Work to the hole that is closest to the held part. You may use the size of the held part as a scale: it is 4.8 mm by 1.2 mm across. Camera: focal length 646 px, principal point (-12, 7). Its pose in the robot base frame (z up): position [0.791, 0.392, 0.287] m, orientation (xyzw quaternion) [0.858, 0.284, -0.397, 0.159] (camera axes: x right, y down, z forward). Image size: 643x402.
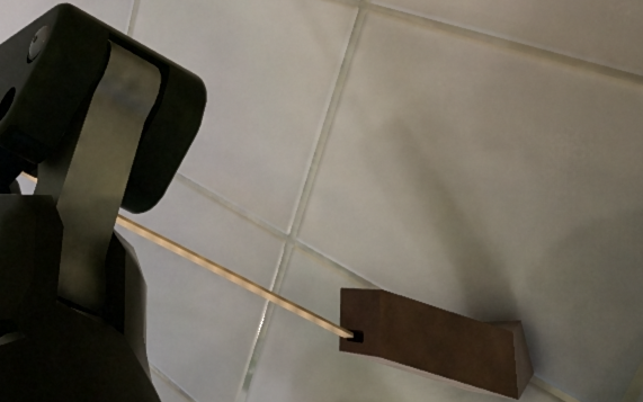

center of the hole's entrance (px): (354, 335)
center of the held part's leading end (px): (348, 335)
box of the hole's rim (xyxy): [346, 328, 363, 343]
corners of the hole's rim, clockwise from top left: (346, 328), (363, 330), (363, 343), (346, 340)
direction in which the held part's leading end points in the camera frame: [0.86, 0.48, 0.18]
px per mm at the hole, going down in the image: 3.2
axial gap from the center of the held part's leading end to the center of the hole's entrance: 3 mm
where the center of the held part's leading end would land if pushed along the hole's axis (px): (354, 337)
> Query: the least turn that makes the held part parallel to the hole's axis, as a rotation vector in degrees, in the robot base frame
[7, 2, 5]
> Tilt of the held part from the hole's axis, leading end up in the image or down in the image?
down
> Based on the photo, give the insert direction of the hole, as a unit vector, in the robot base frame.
[0.61, 0.00, -0.79]
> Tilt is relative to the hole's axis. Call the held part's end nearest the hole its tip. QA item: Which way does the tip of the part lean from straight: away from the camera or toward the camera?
The tip leans 5° away from the camera.
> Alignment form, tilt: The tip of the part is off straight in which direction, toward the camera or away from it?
The tip is off straight by 5° away from the camera.
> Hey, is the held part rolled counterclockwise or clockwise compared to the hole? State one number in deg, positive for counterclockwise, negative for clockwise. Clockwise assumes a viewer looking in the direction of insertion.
8
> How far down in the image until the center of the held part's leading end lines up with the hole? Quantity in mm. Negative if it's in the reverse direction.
0
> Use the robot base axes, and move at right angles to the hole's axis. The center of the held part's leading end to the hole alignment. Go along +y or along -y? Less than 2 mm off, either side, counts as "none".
none
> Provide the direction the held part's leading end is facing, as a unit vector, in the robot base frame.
[0.64, -0.16, -0.76]
